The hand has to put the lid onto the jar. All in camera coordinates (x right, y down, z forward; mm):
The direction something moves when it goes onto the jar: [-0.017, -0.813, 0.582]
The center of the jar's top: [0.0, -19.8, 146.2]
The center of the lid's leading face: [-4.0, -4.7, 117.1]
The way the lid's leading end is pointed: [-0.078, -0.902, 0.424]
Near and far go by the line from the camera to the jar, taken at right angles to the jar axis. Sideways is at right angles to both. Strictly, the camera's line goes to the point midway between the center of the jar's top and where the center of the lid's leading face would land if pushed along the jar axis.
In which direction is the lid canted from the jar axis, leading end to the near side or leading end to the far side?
Near side

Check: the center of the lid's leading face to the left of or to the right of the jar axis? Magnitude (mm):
Left, 4.6 mm

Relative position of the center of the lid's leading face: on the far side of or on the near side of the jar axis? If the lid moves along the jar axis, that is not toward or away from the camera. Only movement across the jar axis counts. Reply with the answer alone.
Near side

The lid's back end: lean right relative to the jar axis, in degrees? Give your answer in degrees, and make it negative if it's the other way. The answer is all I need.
4
